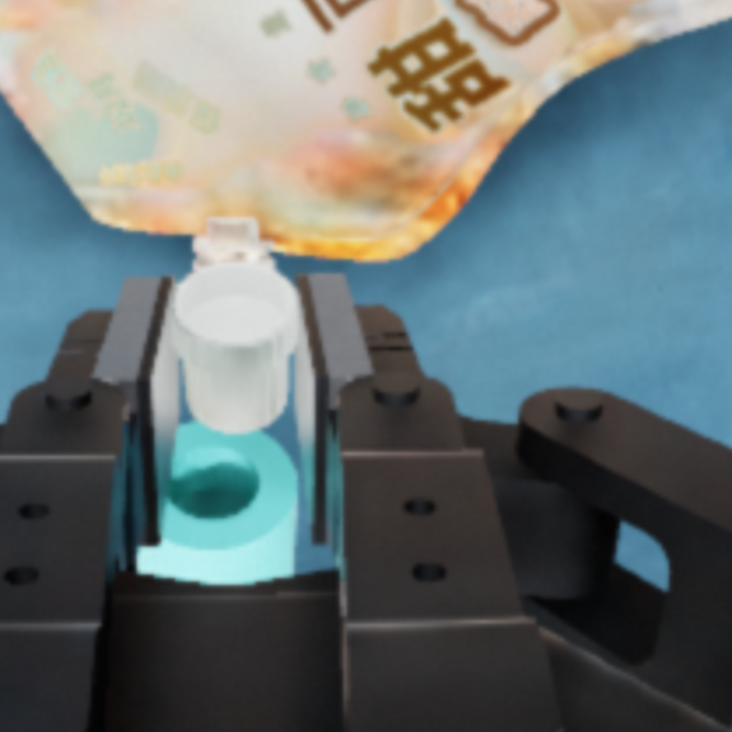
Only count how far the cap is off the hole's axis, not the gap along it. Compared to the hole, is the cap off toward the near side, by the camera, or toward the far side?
Toward the near side, 2.8 mm.
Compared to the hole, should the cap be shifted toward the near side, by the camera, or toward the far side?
Toward the far side, 2.8 mm.
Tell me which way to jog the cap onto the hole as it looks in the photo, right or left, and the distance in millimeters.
Left, 4.0 millimeters
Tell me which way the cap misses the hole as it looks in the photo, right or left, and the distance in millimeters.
Right, 4.0 millimeters
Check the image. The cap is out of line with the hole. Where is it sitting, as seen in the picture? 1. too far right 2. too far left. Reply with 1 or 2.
1
